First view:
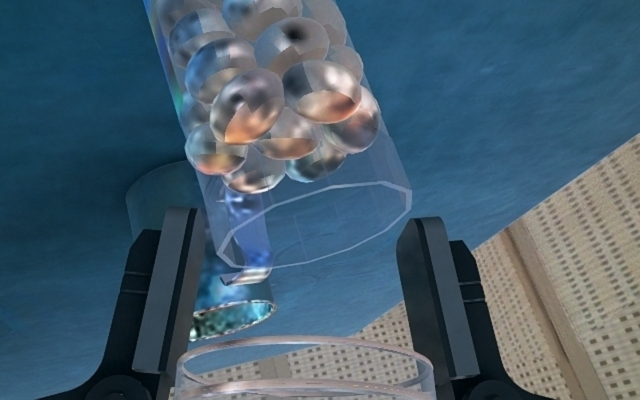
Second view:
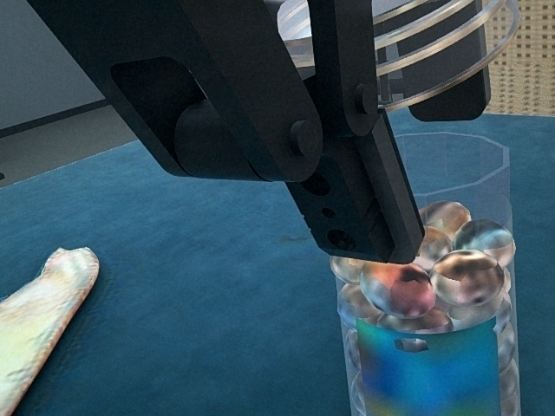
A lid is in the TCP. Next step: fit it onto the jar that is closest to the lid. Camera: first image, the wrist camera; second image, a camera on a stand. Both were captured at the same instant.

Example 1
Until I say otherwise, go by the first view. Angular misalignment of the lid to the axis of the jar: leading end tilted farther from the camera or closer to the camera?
Farther

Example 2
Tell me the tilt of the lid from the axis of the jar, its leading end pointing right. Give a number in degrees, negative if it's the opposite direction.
16
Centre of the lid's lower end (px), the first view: (305, 368)
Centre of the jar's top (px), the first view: (317, 230)
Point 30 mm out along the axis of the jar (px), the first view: (355, 353)
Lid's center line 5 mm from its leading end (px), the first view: (304, 392)
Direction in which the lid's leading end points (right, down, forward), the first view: [0.01, -0.87, 0.49]
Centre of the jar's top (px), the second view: (412, 160)
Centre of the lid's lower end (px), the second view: (389, 54)
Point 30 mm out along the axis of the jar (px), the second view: (403, 45)
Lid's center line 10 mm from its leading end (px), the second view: (376, 12)
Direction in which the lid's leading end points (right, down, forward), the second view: [0.39, 0.75, 0.54]
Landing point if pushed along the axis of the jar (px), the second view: (399, 176)
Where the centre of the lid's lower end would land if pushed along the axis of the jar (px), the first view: (271, 243)

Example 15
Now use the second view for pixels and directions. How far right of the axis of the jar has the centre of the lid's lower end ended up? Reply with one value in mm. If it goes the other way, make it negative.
-3.5

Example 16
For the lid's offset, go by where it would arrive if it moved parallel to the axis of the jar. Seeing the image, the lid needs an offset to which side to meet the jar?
The right

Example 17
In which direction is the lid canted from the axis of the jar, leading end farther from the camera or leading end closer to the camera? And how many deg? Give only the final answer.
Farther, 14 degrees

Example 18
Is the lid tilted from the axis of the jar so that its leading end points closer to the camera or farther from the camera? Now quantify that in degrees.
Farther, 14 degrees
